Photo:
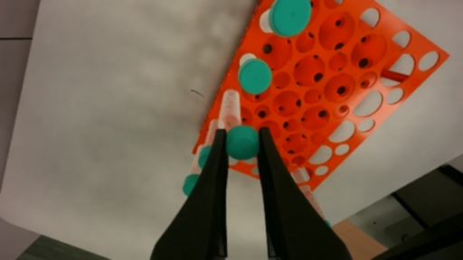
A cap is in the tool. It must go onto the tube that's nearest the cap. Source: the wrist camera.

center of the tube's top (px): (229, 125)
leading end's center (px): (242, 137)
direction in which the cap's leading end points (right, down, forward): [0.02, -0.63, 0.78]
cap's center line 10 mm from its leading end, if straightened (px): (242, 146)
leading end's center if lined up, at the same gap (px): (228, 135)
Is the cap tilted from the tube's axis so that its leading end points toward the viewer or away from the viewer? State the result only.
toward
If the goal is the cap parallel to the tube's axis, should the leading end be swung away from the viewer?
yes
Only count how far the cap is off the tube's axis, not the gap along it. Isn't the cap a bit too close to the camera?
No
